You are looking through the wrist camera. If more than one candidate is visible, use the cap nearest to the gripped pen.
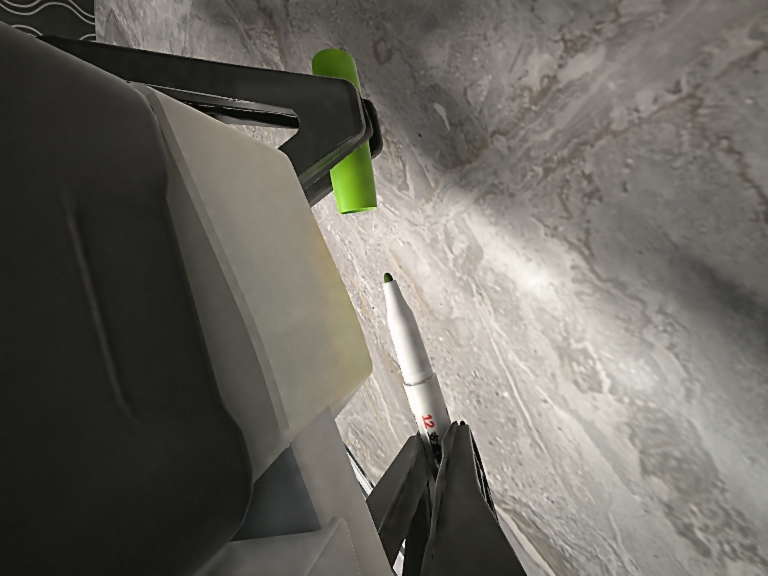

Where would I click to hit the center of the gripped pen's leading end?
(386, 272)
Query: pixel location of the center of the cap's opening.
(358, 210)
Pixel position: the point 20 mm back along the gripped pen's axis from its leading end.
(407, 338)
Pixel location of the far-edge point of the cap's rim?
(358, 212)
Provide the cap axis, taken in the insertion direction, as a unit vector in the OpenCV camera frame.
[-0.17, -0.98, -0.09]
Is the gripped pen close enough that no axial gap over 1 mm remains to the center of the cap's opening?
No
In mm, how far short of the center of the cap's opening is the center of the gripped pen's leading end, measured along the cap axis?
18.5 mm
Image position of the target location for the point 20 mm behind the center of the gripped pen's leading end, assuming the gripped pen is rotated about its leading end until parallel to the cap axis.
(397, 340)
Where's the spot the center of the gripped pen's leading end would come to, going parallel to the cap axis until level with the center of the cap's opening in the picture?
(375, 207)
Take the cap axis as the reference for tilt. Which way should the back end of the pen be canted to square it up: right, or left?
It should be canted left.
